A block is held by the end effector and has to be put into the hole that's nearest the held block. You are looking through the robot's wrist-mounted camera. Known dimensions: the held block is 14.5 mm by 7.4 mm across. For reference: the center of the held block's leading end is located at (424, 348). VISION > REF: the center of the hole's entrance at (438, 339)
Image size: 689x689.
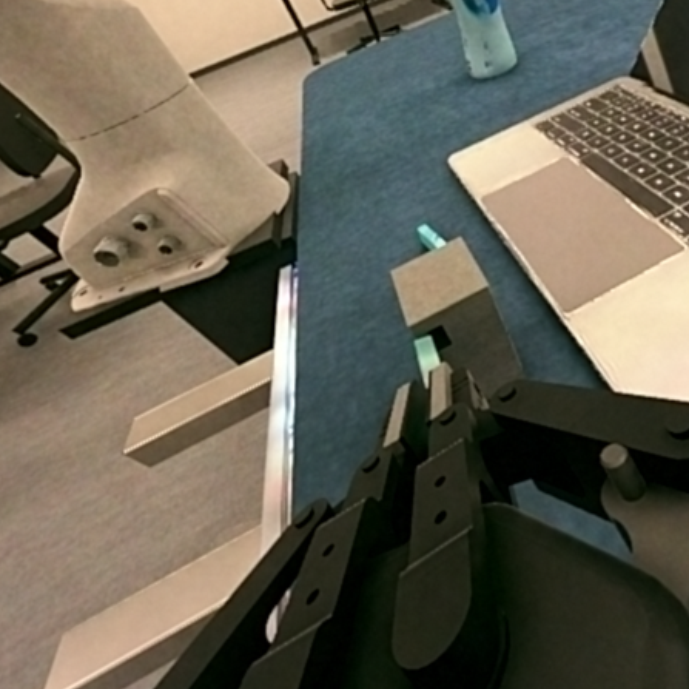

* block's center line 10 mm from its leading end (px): (430, 366)
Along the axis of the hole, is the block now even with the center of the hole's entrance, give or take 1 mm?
yes
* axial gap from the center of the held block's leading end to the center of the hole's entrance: 0.0008 m
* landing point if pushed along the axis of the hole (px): (424, 346)
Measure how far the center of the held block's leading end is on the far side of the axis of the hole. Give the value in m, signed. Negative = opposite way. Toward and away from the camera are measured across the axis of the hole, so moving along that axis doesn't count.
+0.0010
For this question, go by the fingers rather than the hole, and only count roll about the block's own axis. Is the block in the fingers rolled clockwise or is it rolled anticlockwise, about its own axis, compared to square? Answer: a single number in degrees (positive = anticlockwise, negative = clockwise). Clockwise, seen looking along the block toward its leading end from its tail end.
-21
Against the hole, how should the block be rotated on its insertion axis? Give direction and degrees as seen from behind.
Anticlockwise 14°
